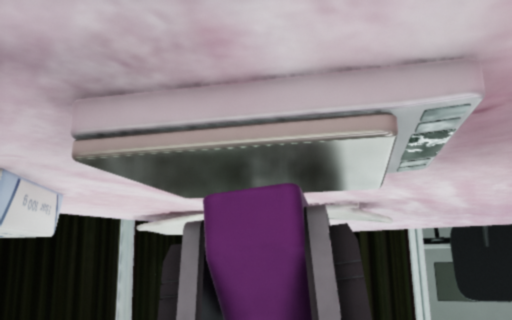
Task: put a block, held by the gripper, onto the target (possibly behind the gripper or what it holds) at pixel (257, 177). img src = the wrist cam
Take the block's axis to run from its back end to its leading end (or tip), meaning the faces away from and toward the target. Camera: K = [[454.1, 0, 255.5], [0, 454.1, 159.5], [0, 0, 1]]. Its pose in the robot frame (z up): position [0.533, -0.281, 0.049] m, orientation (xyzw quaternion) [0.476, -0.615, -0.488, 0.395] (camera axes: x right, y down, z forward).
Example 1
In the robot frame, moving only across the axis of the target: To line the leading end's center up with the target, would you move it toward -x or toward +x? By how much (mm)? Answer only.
-x, 15.5 mm
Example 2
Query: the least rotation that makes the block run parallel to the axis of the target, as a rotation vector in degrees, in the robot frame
[-5, -6, 0]
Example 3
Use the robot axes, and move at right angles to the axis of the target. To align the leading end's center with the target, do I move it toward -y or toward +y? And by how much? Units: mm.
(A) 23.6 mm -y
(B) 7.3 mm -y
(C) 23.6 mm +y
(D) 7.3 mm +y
D
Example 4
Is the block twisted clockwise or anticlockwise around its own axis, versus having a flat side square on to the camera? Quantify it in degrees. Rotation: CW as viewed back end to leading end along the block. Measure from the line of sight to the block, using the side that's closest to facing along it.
Anticlockwise, 9°
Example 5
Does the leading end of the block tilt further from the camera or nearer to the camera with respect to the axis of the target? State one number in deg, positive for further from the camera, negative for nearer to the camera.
7
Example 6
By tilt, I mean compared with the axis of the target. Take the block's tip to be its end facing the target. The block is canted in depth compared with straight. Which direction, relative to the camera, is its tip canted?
Away from the camera
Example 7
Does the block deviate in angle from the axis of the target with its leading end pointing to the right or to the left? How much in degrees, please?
Left, 4°
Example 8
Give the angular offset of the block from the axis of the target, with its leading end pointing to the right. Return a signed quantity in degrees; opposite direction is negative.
-4
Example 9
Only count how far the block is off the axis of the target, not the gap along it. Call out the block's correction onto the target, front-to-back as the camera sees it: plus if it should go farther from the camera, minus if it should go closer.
+16.7 mm
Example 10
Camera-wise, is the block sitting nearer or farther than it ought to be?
nearer
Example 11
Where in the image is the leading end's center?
[269, 212]
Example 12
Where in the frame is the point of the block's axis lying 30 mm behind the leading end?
[278, 306]
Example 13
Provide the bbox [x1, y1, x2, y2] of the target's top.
[62, 133, 402, 199]
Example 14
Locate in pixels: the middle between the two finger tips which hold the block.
[261, 246]
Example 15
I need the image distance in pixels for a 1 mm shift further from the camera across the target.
0.5
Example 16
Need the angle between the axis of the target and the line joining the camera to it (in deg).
80°
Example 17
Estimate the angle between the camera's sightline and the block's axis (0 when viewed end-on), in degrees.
77°
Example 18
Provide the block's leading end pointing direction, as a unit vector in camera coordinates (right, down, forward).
[-0.09, -0.94, 0.33]
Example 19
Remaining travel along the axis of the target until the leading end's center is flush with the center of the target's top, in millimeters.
14.7 mm
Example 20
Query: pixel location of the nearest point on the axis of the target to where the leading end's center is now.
[258, 216]
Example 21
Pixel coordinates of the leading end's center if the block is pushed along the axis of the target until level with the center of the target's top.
[267, 168]
